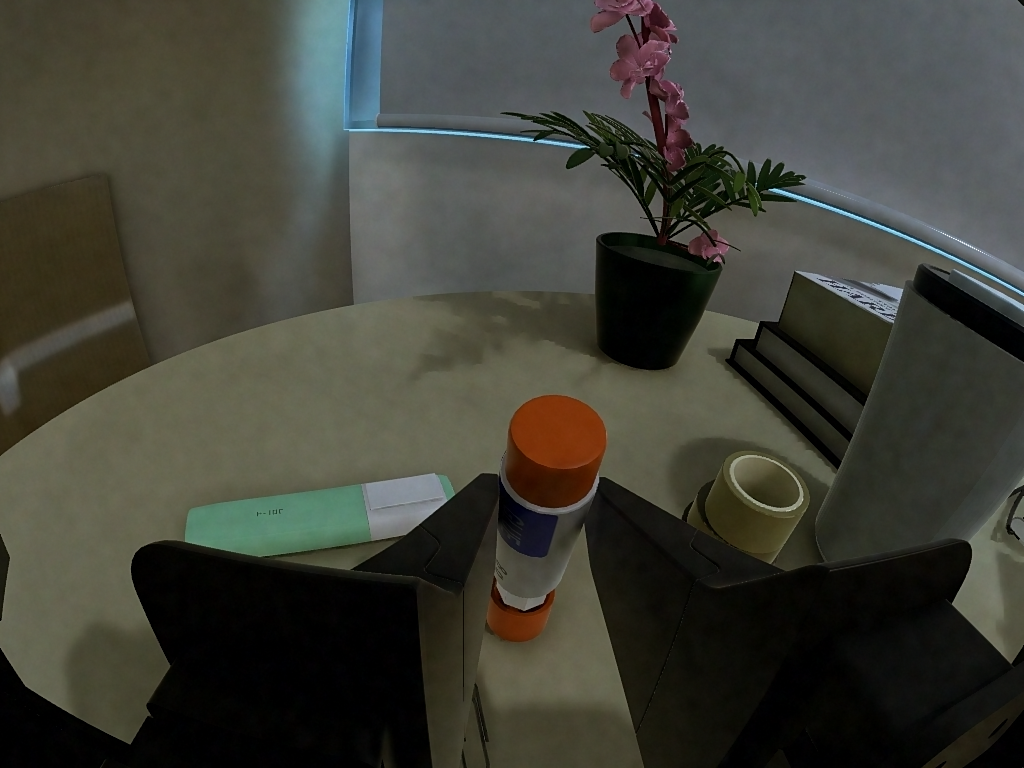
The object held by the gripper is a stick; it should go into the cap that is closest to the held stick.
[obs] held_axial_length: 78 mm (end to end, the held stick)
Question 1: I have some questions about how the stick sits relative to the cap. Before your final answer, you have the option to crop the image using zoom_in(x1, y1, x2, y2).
zoom_in(390, 400, 690, 700)
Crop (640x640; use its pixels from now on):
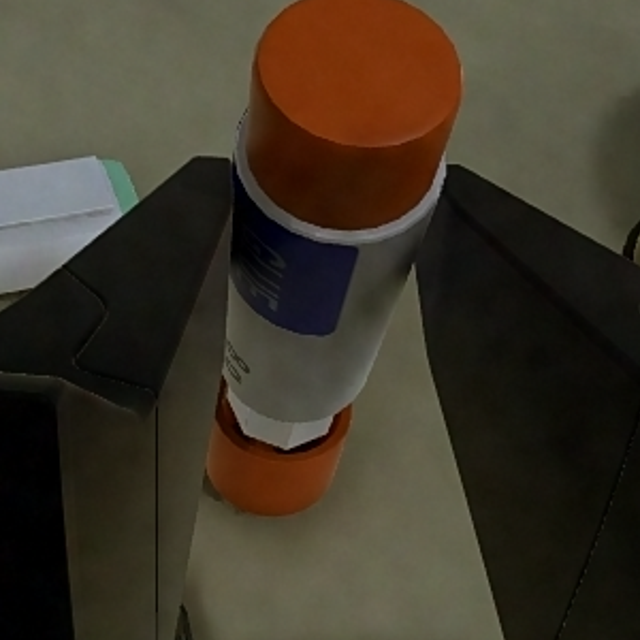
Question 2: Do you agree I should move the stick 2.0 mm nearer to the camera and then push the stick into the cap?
Not yet. That move goes the wrong way. Tilt the stick's top 13° further from the camera, pivoting on its leading end. Shift the stick 2.0 mm further from the camera. Then slide it straight in.
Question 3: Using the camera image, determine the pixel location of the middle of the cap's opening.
[282, 404]
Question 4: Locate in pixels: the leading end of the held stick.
[284, 396]
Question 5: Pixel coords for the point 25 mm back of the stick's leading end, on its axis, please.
[301, 326]
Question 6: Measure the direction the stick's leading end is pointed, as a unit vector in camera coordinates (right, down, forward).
[-0.06, 0.71, 0.70]
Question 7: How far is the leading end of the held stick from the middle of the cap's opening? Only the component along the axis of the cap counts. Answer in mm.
5.0 mm
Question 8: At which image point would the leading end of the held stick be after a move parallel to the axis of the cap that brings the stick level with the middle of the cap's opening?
[280, 414]
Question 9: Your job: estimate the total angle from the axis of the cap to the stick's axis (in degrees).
13
